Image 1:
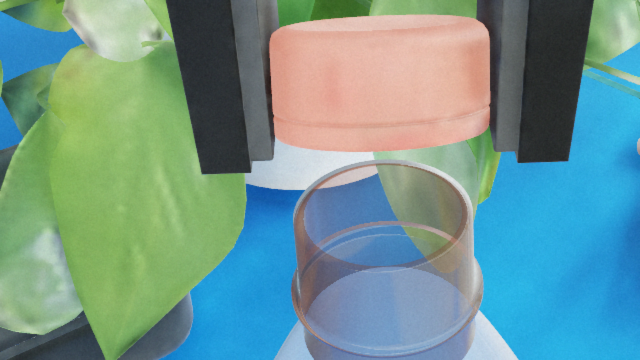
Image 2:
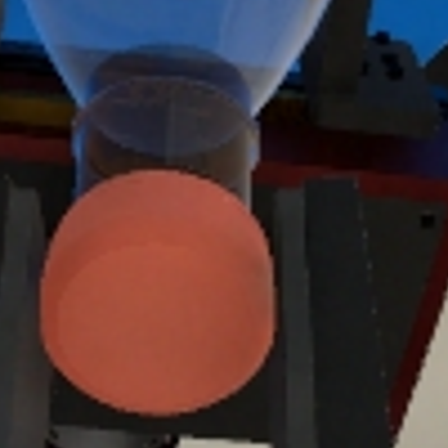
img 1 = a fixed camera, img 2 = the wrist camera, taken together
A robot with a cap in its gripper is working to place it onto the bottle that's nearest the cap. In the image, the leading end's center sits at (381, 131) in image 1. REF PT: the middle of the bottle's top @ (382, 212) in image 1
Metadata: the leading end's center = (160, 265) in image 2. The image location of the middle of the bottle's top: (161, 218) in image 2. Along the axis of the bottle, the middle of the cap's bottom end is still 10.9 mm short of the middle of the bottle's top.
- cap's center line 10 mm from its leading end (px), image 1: (378, 59)
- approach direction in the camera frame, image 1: [0.08, 0.79, 0.61]
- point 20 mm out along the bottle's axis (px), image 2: (155, 340)
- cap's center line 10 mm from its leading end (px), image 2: (157, 306)
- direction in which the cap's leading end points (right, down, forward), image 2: [0.10, -0.42, 0.90]
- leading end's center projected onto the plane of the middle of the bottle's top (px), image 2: (163, 200)
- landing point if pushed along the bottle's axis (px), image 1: (384, 193)
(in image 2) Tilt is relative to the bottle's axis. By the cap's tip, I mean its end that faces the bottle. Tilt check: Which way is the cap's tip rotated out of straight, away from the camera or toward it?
The tip is rotated 25° away from the camera.
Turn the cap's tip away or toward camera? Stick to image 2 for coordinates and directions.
toward
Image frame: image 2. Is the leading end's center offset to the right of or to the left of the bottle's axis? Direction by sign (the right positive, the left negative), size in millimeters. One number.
+0.1
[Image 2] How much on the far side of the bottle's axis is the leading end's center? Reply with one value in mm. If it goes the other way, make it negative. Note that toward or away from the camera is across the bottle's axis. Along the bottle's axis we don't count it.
-4.3
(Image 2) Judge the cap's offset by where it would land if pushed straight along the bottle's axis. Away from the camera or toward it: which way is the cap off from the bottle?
toward
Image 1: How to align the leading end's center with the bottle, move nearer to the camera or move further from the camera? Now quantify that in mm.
nearer, 4.3 mm
